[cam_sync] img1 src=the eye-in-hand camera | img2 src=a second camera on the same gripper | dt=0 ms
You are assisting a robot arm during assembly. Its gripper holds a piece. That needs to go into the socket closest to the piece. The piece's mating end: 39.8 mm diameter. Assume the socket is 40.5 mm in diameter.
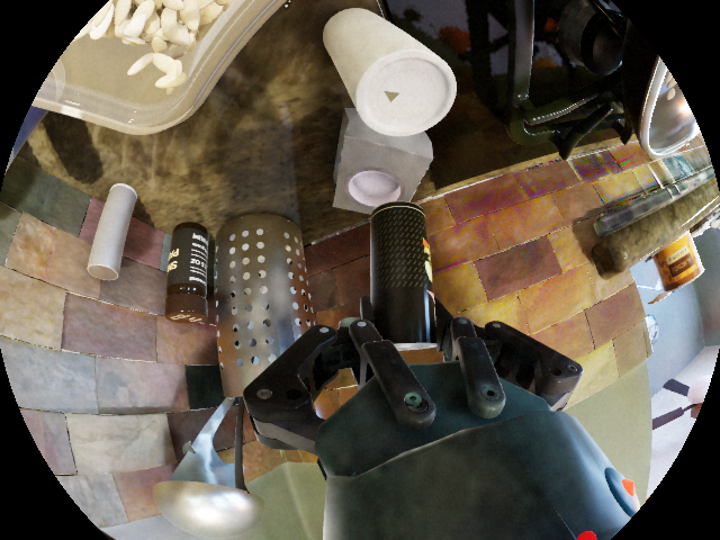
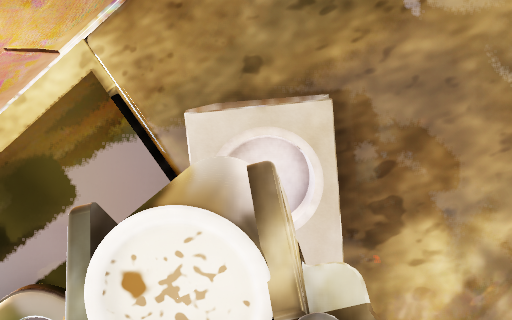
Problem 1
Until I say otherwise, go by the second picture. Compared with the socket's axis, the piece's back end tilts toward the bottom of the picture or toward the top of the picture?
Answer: up

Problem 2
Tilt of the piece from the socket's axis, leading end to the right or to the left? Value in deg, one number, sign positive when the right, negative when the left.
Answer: 8

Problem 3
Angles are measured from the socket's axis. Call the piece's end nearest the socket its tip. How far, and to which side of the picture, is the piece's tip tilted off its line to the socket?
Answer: 8° to the right

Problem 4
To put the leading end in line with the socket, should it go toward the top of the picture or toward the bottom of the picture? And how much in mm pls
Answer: up, 5 mm

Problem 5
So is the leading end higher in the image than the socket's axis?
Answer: no

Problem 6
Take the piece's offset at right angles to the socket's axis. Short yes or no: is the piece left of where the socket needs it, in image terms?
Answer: Yes

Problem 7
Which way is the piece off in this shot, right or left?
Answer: It's off to the left.
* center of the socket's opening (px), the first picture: [374, 189]
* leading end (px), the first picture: [397, 216]
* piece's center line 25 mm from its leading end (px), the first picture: [400, 247]
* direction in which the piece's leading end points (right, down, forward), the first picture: [0.00, -0.93, 0.37]
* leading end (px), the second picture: [222, 208]
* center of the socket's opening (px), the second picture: [266, 183]
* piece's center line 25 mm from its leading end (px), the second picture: [214, 224]
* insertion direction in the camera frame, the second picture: [-0.08, -0.15, 0.99]
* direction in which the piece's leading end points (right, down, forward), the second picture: [0.05, -0.12, 0.99]
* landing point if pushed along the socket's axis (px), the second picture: [221, 195]
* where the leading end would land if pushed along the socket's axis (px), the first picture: [398, 193]

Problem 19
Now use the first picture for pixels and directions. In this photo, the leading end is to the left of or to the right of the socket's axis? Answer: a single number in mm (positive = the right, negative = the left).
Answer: 19

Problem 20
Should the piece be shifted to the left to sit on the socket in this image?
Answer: Yes
